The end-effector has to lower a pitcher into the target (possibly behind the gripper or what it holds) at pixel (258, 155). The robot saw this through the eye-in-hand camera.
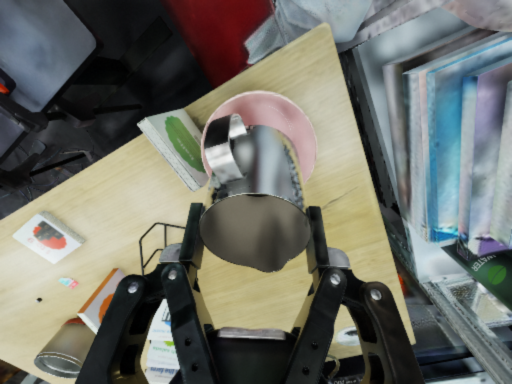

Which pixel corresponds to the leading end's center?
[257, 165]
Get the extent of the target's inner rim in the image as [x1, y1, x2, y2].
[202, 94, 316, 203]
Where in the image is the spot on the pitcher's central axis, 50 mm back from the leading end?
[256, 200]
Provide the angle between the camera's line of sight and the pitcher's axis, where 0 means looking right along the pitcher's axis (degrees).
31°
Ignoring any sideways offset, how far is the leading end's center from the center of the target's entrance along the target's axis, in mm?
Can't tell exactly from this far: roughly 23 to 46 mm. A closer look would help.
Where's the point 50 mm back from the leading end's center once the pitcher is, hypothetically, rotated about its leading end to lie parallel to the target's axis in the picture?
[255, 189]
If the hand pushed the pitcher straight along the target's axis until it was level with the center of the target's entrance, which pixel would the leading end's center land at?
[258, 155]
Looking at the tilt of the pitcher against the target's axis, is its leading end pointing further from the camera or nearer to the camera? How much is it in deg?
nearer, 11°
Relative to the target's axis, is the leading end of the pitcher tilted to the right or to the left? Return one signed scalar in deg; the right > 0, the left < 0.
-1
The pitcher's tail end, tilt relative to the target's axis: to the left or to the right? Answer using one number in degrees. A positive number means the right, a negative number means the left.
1
